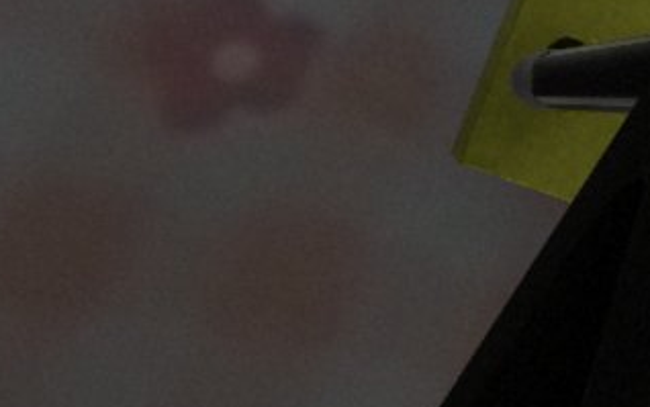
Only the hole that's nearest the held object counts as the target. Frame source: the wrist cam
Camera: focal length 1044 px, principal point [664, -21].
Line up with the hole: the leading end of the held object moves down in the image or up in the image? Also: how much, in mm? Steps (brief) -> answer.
Leading end at [531, 80], hole at [575, 76]
Gap along the axis ≈ 12.3 mm
Pushed straight in, it lands at [518, 78]
Its miss has a component of 1.4 px down in the image
Scale that way ≈ 6.84 px/mm
Offset = 1.4 / 6.84 = 0.2 mm
Final answer: up, 0.2 mm
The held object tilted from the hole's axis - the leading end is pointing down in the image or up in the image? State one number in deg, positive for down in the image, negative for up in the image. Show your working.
Leading end at [531, 80]
30 mm back along its center line: [590, 77]
If it were straight, that would be at [575, 90]
The difference has a component of 12.4 px up in the image
At about 9.37 px/mm, that's 12.4 / 9.37 = 1.3 mm
Its tail end leans asin(1.3 / 30) = 2° that way, so its leading end points down in the image
Final answer: 2
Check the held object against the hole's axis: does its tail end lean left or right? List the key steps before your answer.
Leading end at [531, 80]
30 mm back along its center line: [590, 77]
If it were straight, that would be at [575, 90]
The difference has a component of 15.0 px right
At about 9.16 px/mm, that's 15.0 / 9.16 = 1.6 mm
Its tail end leans asin(1.6 / 30) = 3° that way, so its leading end points left
Final answer: right
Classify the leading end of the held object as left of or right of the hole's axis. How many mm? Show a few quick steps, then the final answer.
Leading end at [531, 80], hole at [575, 76]
Gap along the axis ≈ 12.3 mm
Pushed straight in, it lands at [518, 78]
Its miss has a component of 57.3 px left
Scale that way ≈ 6.75 px/mm
Offset = 57.3 / 6.75 = 8.5 mm
Final answer: left, 8.5 mm
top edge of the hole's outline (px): [576, 35]
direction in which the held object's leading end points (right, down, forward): [-0.33, 0.10, 0.94]
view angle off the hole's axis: 11°
